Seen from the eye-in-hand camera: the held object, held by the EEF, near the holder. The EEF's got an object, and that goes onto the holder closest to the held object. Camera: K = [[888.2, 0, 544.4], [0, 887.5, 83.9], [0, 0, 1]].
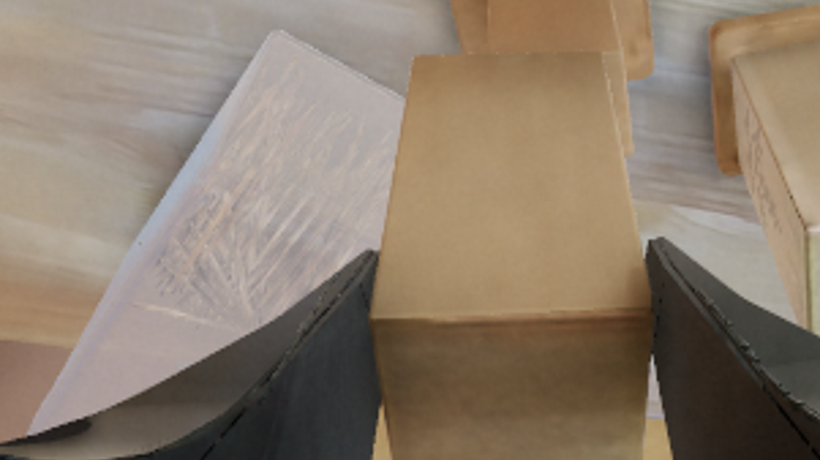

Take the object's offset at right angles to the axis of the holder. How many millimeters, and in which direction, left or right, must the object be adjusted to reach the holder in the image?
12.5 mm, right

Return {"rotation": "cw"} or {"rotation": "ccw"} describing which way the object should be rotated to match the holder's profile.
{"rotation": "ccw"}

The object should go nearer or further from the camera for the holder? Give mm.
Nearer, 1.5 mm.

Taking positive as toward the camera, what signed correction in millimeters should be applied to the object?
+1.5 mm
